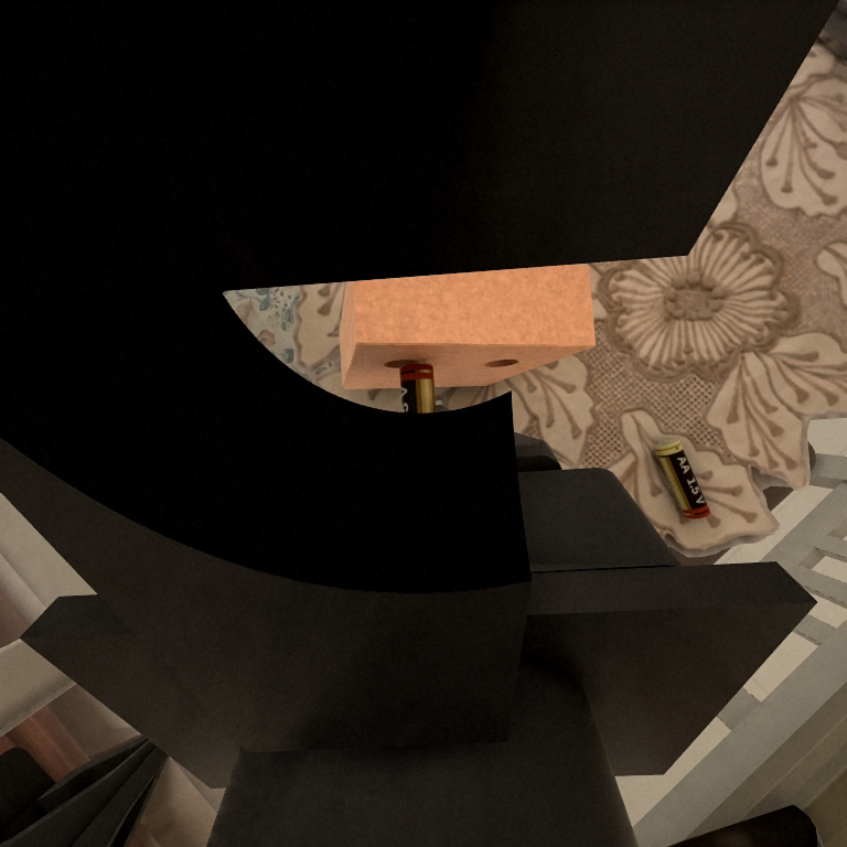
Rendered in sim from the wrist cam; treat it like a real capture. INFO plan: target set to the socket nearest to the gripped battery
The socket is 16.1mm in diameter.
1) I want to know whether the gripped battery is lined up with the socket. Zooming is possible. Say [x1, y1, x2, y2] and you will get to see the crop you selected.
[340, 320, 460, 440]
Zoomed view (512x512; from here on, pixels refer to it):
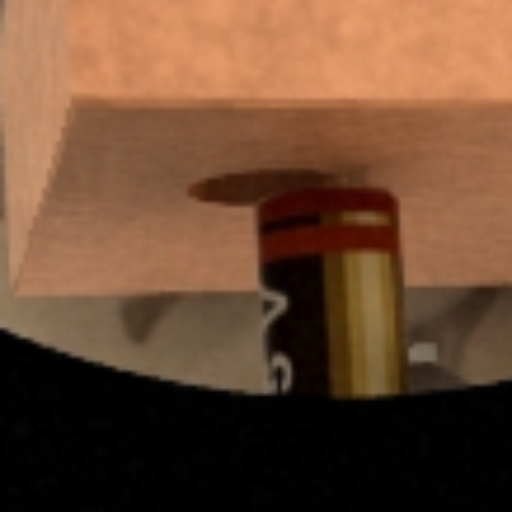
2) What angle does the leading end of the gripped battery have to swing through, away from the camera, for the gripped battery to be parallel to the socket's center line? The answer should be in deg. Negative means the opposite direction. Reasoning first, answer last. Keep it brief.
If it were straight, the gripped battery would be seen about 78° from end-on
It's seen about 79° from end-on
Its rear end leans 79 - 78 = 1° away from the camera, so its leading end points towards the camera
Answer: 1
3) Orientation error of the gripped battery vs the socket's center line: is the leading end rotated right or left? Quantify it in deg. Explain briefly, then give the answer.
Leading end at (325, 196)
10 mm back along its center line: (332, 298)
If it were straight, that would be at (332, 297)
The difference has a component of 0.1 px left
At about 10.23 px/mm, that's 0.1 / 10.23 = 0.0 mm
Its rear end leans asin(0.0 / 10) = 0° that way
Answer: 0°
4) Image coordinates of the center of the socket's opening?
(267, 188)
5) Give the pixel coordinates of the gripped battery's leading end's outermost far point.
(325, 209)
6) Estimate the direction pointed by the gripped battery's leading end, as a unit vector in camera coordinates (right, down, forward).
[-0.07, -1.00, 0.02]
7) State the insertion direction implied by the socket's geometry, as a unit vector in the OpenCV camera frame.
[-0.07, -1.00, 0.04]
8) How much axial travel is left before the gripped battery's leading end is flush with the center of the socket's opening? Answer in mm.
1.8 mm
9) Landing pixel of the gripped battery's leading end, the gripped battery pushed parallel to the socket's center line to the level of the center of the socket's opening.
(324, 178)
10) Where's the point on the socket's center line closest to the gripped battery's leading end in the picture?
(268, 206)
